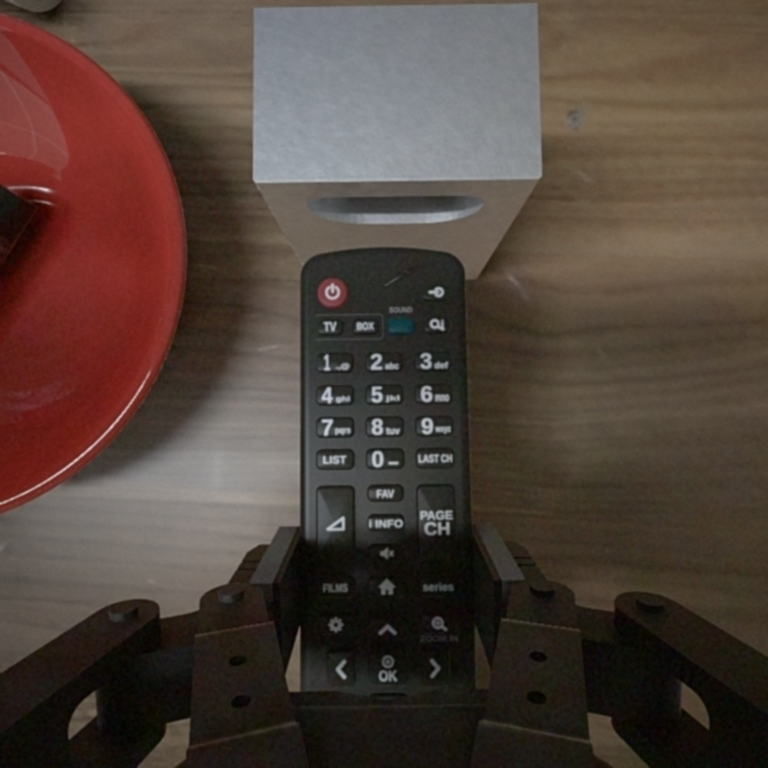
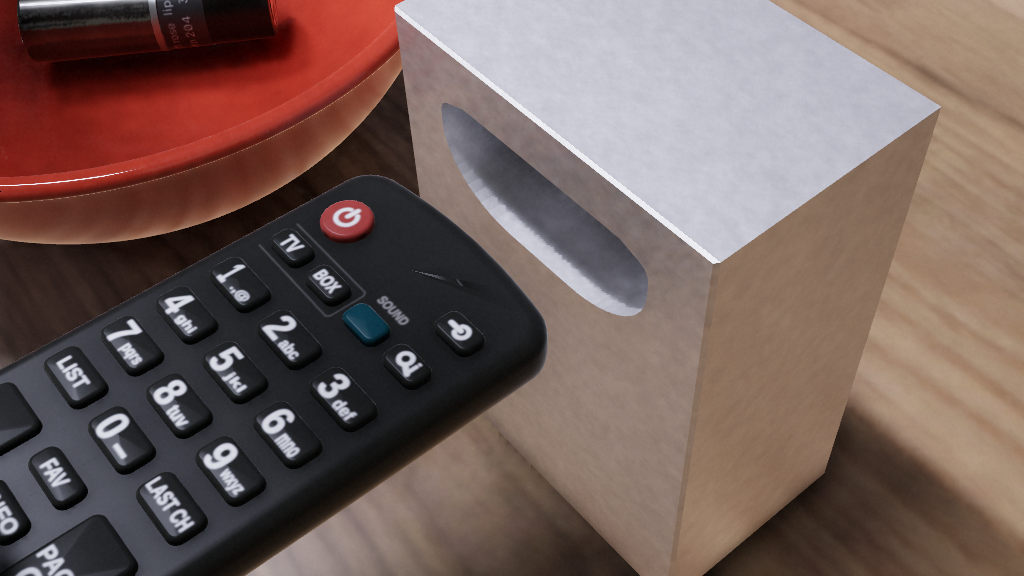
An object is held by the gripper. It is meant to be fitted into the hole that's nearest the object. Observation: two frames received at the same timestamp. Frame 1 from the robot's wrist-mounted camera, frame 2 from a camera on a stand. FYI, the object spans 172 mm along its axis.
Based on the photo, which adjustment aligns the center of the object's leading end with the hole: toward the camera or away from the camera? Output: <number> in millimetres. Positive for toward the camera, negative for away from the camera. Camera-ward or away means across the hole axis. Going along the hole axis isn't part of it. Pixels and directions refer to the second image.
6.7

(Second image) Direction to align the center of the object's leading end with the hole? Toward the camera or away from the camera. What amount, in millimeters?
6.7 mm toward

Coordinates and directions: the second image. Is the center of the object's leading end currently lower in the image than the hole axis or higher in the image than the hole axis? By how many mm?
0.5 mm lower

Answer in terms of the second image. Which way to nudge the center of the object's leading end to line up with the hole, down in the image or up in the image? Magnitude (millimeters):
0.5 mm up

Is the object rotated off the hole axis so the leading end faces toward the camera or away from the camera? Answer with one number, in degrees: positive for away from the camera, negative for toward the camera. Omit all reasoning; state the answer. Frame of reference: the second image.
0

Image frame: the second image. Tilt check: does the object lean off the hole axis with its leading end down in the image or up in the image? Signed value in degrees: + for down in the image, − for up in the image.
-1

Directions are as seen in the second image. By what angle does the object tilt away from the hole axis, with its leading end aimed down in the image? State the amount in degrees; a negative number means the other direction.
-1

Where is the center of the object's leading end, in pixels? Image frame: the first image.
(382, 251)

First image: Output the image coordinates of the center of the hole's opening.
(395, 210)

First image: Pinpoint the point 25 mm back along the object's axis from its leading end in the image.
(383, 340)

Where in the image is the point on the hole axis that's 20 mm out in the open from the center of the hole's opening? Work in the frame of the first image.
(395, 284)

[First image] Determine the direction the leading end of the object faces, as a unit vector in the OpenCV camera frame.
[-0.01, -1.00, 0.05]

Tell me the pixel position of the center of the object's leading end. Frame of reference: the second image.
(476, 260)

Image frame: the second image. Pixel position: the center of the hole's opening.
(538, 217)

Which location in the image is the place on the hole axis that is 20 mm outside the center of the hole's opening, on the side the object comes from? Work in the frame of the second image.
(430, 285)

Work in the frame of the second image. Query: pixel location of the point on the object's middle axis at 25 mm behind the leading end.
(339, 349)

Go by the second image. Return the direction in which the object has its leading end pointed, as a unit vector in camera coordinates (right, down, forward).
[0.77, -0.52, 0.38]

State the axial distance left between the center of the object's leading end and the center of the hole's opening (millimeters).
9.2

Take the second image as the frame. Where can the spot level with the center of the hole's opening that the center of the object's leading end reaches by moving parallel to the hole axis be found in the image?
(524, 230)

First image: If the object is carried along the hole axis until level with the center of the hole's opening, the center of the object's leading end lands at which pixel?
(382, 218)

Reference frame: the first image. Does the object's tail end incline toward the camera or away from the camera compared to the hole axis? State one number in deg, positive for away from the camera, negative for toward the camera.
1

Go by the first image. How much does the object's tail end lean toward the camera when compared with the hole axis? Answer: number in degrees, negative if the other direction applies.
-1

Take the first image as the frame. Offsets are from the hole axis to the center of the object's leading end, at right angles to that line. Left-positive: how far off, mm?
3.5 mm
